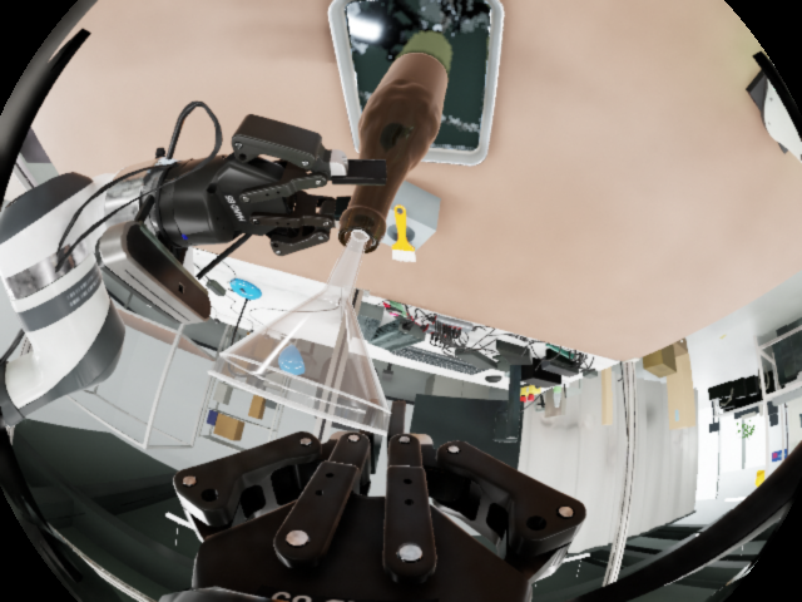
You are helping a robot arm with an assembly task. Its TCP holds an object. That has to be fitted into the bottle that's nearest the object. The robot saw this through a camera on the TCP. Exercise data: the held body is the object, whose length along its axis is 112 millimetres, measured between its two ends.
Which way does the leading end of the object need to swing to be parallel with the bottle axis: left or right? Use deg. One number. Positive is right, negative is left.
-3

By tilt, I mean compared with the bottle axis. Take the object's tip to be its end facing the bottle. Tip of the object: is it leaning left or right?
Right.

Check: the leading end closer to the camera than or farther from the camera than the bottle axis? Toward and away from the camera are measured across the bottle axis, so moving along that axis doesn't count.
closer

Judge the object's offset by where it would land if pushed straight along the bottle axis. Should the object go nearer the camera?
No

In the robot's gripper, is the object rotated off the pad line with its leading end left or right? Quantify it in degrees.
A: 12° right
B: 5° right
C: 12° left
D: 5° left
A

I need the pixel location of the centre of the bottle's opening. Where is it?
(357, 241)

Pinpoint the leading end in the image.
(360, 235)

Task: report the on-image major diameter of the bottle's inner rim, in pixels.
30

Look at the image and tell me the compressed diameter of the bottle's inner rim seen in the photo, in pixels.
17

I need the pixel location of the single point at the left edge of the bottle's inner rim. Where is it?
(343, 236)

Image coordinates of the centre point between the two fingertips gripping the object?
(387, 417)

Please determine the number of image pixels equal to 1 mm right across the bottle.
1.5

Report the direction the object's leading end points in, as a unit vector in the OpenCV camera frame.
[0.24, -0.87, 0.43]

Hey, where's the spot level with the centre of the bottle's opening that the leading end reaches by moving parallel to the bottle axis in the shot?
(361, 232)

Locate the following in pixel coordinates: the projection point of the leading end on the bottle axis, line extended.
(356, 243)

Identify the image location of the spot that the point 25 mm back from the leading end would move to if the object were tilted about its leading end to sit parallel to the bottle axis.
(349, 267)
